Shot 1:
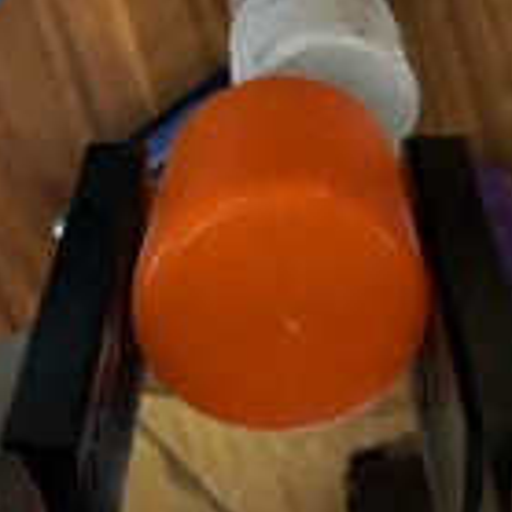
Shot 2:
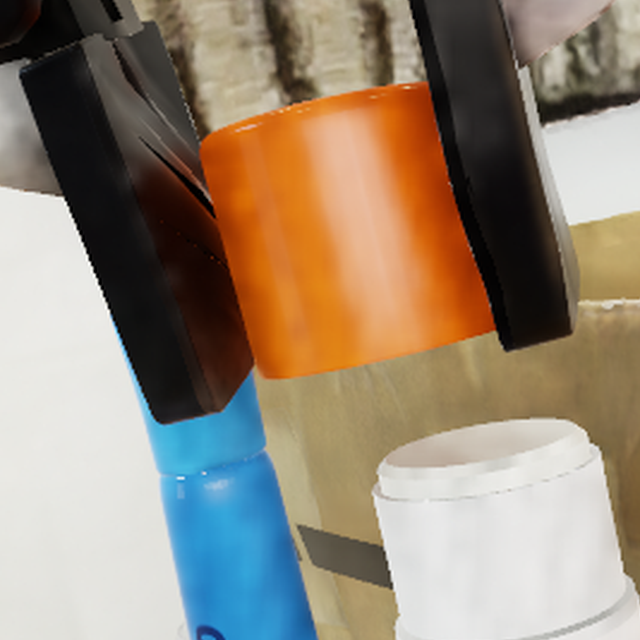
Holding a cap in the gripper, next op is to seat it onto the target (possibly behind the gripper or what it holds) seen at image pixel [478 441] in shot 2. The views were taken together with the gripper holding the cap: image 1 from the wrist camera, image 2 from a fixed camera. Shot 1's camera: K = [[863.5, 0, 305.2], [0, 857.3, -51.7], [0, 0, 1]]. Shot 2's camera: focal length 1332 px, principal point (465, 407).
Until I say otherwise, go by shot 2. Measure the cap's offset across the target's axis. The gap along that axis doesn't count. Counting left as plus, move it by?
-7.4 mm
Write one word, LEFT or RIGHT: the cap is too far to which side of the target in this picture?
LEFT
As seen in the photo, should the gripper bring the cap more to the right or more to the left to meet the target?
It should bring it more to the right.
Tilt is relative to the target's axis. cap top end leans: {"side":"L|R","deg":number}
{"side":"L","deg":1.5}
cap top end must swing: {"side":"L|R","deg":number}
{"side":"R","deg":1.5}
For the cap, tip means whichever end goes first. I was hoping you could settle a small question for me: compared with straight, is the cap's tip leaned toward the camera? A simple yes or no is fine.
Yes
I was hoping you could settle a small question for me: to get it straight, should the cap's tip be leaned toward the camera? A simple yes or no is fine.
No
